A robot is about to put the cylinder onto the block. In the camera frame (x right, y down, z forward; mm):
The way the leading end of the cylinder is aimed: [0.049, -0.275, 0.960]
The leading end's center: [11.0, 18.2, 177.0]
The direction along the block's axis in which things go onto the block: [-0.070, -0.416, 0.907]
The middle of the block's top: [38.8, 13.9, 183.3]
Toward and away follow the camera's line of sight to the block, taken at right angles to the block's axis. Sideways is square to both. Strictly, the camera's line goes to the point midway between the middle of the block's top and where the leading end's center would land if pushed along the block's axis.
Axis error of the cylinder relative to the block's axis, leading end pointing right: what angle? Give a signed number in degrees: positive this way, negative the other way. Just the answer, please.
3
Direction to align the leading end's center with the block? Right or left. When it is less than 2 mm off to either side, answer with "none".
right
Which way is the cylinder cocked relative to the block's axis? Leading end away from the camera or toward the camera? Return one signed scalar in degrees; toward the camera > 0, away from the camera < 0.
-11
